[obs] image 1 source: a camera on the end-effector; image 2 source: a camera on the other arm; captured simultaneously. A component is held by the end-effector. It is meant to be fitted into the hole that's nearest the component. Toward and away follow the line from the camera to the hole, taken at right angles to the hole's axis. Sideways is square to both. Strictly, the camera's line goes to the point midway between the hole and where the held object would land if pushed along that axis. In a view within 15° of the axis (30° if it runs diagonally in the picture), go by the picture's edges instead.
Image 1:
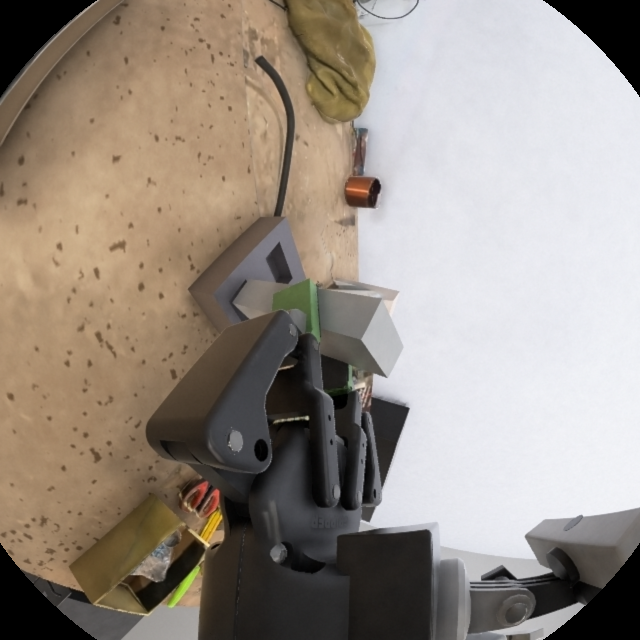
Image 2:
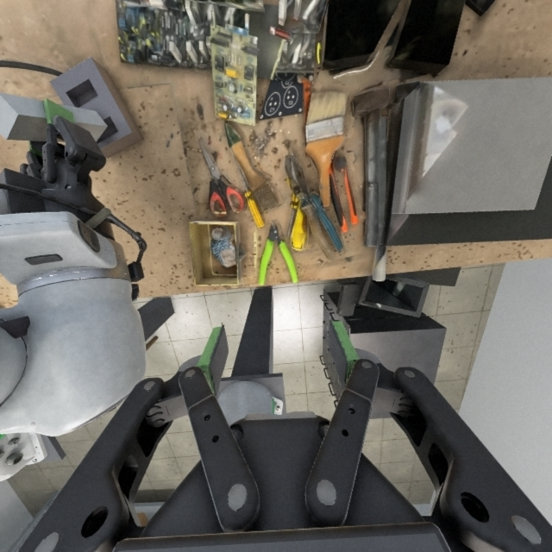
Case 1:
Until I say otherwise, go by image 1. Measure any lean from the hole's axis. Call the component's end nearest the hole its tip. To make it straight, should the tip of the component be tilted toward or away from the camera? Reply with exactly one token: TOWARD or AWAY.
TOWARD
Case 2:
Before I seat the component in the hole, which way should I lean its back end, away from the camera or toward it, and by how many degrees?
Away from the camera, by 17 degrees.
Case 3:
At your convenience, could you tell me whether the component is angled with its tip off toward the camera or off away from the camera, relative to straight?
Away
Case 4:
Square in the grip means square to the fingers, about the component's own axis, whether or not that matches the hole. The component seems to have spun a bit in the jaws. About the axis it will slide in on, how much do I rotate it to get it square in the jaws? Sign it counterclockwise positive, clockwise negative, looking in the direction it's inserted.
-3°
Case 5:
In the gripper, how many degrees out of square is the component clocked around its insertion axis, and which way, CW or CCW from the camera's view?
3° CCW
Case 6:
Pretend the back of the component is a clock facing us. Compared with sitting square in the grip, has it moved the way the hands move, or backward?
It has moved backward, 3°.
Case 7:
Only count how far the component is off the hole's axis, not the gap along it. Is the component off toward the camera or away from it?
toward
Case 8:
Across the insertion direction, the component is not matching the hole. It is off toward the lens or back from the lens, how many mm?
Toward the lens, 3 mm.
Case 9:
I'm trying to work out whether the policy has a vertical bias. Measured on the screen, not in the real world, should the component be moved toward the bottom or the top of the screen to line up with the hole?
Bottom
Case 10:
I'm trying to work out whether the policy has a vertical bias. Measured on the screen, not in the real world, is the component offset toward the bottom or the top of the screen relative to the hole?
Top
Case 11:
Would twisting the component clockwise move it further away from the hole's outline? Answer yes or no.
No
